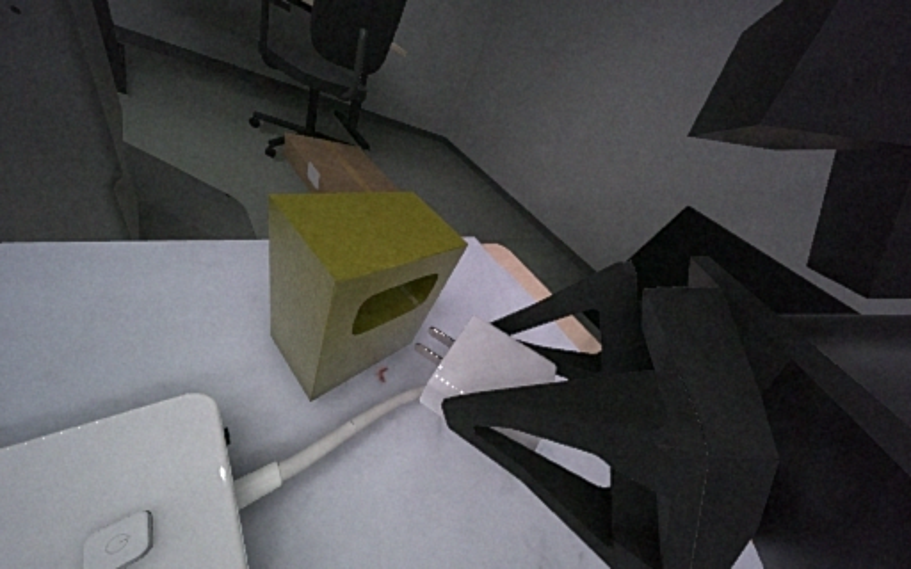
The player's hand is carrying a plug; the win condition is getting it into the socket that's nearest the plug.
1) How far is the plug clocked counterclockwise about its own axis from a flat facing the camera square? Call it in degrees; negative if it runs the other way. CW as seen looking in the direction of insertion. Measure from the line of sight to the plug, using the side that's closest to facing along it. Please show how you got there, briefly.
Across its leading end, its midline runs from (414, 346) to (429, 327)
Square to the camera, that would run from (413, 348) to (429, 324)
So it's rolled about 35° clockwise
Answer: -35
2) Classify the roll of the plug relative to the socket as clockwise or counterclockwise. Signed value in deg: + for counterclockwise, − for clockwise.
+6
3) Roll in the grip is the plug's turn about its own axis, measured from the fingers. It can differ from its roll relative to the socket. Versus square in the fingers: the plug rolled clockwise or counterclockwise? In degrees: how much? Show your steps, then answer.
Across its leading end, its midline runs from (414, 346) to (429, 327)
Square in the fingers, that would run from (414, 344) to (428, 329)
So it's rolled about 8° counterclockwise
Answer: 8° counterclockwise
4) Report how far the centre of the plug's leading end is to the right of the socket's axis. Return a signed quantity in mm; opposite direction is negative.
-2.2
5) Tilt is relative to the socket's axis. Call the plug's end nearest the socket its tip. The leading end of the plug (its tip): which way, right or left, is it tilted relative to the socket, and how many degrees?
Left, 16°
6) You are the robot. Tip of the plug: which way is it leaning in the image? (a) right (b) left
b
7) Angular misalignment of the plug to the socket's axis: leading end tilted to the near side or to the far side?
Near side
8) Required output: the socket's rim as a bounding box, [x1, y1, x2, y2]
[351, 273, 437, 335]
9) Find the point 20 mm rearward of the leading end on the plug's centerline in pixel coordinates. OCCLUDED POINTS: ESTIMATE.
(455, 358)
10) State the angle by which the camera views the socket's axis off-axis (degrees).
67
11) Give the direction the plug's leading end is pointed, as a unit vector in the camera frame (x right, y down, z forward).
[-0.84, -0.51, 0.16]
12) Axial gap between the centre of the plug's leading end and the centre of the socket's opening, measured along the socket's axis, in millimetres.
21.2 mm
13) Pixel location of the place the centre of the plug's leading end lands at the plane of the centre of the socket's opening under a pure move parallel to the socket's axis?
(397, 307)
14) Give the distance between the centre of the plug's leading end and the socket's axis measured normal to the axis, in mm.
3.9
